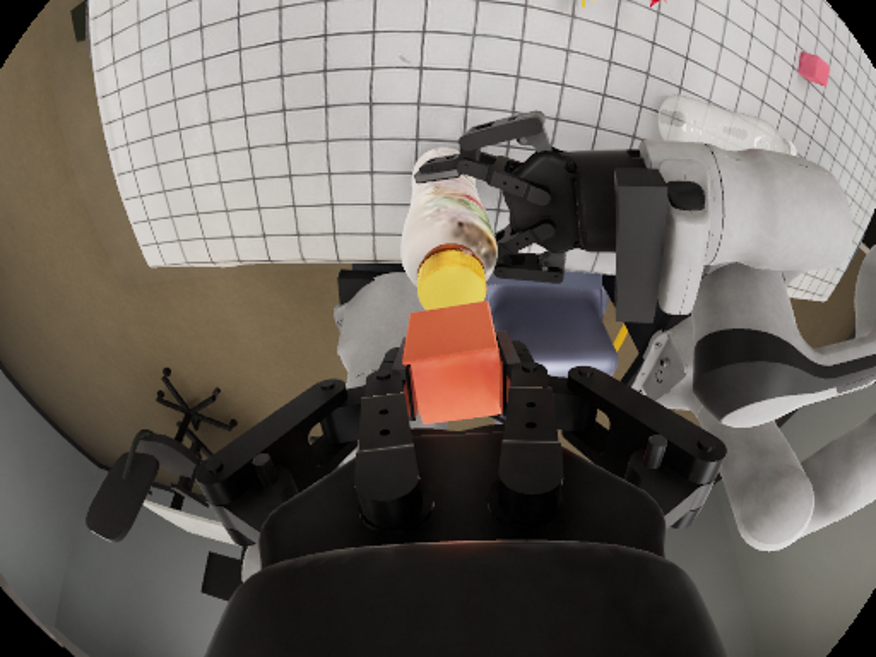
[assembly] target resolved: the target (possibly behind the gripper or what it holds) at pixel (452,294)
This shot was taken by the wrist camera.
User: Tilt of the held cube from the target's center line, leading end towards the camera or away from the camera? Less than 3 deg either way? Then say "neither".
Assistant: away
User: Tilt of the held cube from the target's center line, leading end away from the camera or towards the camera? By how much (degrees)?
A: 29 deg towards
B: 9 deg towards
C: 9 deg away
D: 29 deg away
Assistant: C
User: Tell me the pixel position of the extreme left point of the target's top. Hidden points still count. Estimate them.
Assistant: [418, 296]
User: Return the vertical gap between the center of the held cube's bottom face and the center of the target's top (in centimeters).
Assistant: 3.7 cm
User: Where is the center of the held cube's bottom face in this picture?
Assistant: [455, 338]
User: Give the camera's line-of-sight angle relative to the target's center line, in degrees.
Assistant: 38 deg
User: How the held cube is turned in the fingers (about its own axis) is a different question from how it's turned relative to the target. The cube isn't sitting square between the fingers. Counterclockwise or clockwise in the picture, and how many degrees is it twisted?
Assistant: Counterclockwise, 7°
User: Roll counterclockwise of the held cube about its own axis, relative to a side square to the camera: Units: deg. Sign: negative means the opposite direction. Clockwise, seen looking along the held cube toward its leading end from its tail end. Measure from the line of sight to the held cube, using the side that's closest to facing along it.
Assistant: +8
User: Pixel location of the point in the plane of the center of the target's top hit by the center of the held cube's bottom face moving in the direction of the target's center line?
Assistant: [451, 289]
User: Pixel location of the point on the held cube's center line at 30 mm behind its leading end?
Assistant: [456, 382]
